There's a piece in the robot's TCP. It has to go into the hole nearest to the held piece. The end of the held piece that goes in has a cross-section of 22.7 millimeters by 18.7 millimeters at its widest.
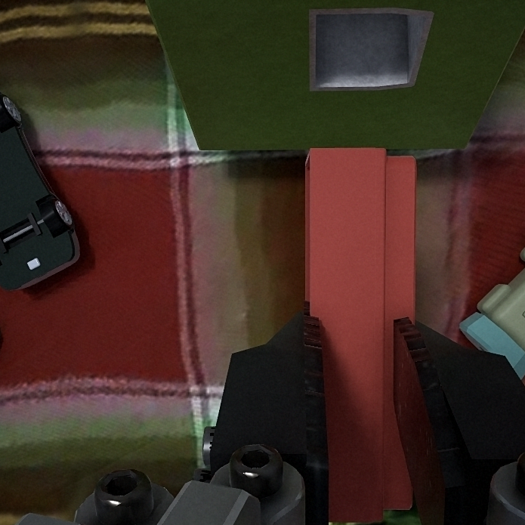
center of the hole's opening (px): [366, 53]
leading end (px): [356, 155]
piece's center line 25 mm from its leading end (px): [355, 287]
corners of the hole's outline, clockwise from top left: [315, 14], [427, 12], [408, 86], [315, 87]
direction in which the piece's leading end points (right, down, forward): [0.00, -1.00, -0.08]
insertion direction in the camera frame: [0.03, -0.97, 0.25]
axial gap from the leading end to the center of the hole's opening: 23 mm
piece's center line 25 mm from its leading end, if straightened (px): [357, 283]
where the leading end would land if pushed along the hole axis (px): [355, 49]
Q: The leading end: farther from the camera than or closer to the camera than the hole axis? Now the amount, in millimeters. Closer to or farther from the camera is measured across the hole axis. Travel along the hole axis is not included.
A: 2 mm closer
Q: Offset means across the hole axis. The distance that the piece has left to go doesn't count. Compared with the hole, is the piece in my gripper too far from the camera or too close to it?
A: It's too close to the camera.
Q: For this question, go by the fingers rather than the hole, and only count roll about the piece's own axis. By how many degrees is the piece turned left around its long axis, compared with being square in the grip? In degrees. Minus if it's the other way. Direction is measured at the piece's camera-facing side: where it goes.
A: -2
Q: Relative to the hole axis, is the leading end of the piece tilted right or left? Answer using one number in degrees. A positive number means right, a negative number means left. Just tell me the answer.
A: 1
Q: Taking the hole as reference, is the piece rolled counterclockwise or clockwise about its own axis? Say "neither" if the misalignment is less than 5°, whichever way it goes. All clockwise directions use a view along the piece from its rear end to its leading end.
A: neither
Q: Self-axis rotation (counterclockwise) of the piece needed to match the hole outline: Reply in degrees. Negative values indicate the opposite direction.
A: 3
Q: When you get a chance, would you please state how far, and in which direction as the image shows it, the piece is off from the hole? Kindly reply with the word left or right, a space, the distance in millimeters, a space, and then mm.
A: left 2 mm
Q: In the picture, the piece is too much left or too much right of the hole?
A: Too much left
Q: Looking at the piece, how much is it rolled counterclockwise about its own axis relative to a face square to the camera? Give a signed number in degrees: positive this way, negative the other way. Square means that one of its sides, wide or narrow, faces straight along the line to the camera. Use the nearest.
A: -7
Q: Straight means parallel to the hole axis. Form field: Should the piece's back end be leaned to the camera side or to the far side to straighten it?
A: The back end should be leaned 19° to the camera side.
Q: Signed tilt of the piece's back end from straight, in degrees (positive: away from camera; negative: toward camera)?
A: +19°
